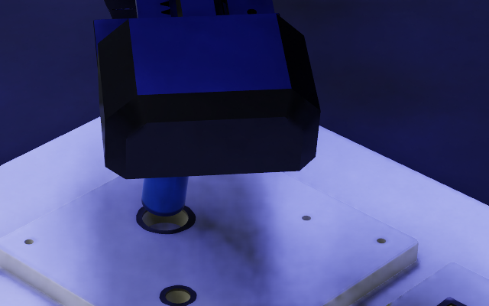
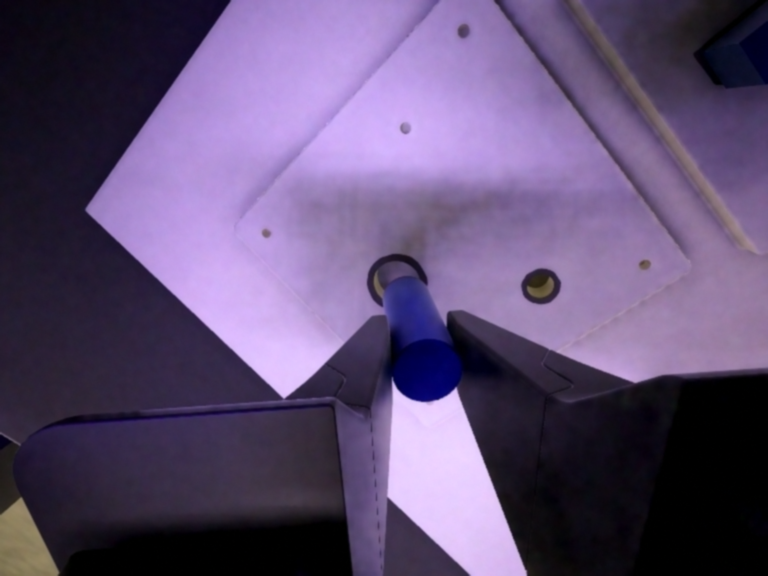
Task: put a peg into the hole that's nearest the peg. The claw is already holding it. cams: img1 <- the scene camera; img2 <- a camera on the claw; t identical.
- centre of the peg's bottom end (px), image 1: (163, 201)
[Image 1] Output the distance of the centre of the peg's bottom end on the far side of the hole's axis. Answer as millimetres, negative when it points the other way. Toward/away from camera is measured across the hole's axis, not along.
-4.7
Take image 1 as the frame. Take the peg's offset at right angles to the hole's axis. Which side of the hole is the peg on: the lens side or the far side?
the lens side
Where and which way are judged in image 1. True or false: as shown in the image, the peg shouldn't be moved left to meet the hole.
True
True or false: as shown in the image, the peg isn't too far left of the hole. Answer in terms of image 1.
False
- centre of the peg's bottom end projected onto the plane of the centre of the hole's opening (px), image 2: (409, 287)
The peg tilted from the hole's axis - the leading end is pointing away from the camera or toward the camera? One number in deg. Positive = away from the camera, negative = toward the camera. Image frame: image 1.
+12
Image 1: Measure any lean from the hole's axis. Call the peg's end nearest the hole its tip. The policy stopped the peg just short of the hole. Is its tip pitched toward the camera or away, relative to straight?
Its tip is pitched away from the camera.
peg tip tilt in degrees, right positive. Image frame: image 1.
-5
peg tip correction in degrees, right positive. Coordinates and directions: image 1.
5
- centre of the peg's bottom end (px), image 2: (406, 298)
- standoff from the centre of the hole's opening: 9.9 mm
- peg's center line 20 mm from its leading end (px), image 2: (412, 321)
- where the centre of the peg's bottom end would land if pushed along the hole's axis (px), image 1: (162, 224)
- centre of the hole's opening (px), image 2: (396, 283)
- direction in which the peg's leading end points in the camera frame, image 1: [-0.12, 0.72, 0.68]
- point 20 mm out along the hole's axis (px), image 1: (165, 171)
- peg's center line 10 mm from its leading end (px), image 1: (165, 182)
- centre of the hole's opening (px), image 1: (165, 217)
